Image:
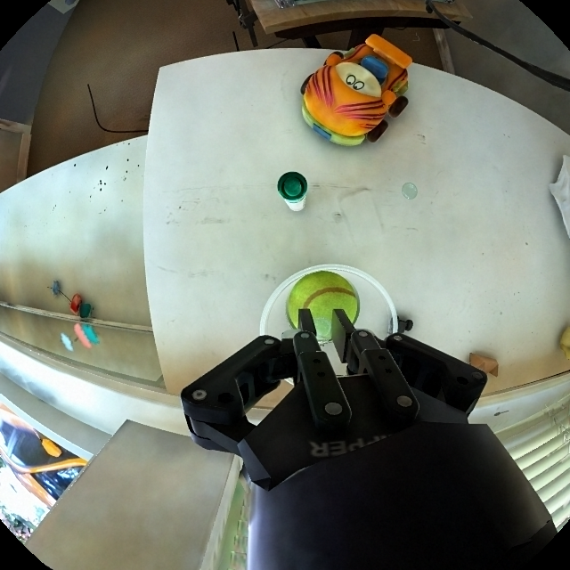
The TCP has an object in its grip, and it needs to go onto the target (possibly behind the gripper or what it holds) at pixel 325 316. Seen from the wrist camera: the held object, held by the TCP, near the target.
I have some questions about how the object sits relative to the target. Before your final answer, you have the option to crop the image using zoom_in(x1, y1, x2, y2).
zoom_in(260, 260, 360, 360)
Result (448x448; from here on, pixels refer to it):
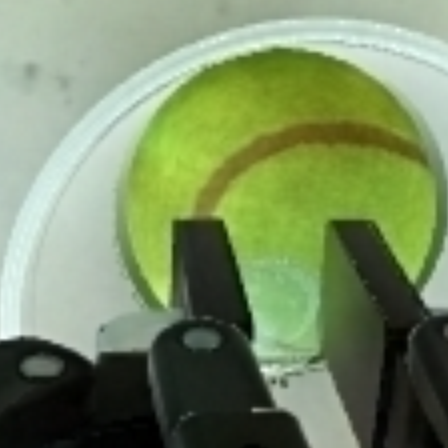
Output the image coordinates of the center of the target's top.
(294, 255)
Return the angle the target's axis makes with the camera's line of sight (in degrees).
21°
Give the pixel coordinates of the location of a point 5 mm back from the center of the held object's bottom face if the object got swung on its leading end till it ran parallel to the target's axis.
(265, 321)
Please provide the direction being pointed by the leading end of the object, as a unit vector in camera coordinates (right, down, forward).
[-0.03, -0.33, 0.94]
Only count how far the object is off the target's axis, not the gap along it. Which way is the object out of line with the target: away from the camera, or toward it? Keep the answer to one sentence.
It is out of line toward the camera.
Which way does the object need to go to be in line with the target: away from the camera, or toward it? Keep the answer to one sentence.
It needs to go away from the camera.
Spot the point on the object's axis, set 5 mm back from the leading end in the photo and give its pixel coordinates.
(268, 324)
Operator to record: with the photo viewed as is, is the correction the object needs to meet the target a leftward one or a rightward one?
Rightward
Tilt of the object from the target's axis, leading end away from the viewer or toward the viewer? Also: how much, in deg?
Toward, 7°
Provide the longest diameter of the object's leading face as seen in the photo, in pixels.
126 px
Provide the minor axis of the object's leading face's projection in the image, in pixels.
108 px
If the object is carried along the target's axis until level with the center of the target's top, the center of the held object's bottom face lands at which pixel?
(254, 249)
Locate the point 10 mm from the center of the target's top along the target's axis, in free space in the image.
(299, 275)
